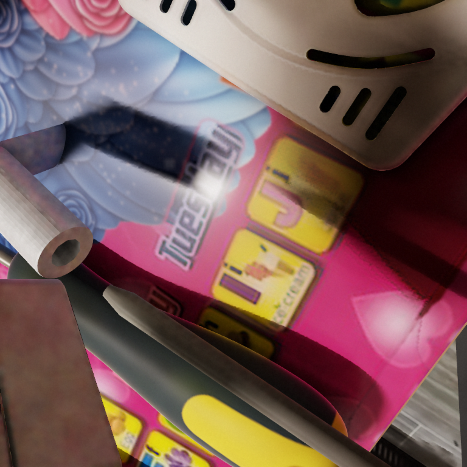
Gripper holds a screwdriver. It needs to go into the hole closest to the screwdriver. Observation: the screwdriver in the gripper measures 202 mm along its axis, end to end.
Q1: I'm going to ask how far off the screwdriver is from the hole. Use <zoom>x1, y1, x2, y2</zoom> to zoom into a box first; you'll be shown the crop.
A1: <zoom>0, 170, 210, 380</zoom>
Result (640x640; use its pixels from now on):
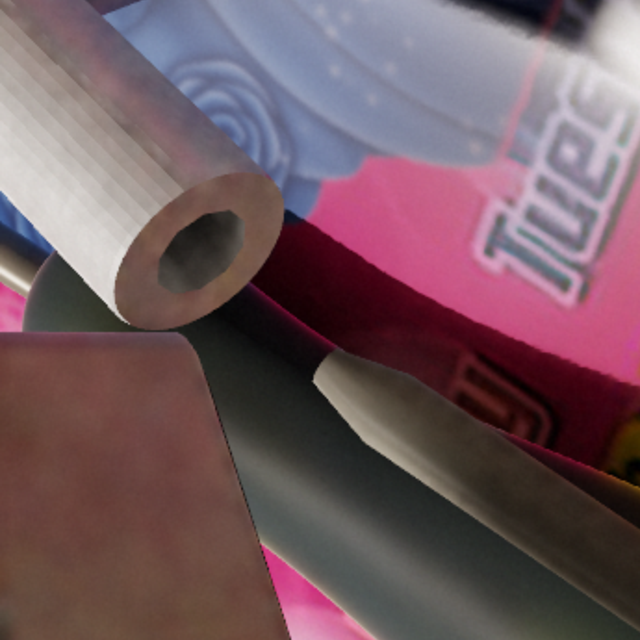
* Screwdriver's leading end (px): (326, 365)
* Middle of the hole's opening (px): (202, 252)
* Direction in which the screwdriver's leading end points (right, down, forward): [-0.83, -0.53, 0.15]
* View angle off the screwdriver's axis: 73°
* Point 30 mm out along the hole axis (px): (434, 486)
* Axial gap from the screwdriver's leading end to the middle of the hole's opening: 18.0 mm
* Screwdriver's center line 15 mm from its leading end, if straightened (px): (452, 492)
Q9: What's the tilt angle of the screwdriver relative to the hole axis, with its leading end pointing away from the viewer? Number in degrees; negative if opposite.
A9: -12
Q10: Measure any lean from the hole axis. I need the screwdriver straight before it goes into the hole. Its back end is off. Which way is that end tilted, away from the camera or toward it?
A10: Away from the camera.
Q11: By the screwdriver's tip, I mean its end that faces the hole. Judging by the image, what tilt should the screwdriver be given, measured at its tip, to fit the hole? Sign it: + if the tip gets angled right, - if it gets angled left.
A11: 10°
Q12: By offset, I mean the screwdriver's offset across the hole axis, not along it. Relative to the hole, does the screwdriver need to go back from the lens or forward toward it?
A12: Back from the lens, 3.7 mm.
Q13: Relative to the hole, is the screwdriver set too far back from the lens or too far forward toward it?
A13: Too far forward toward the lens, 3.7 mm.
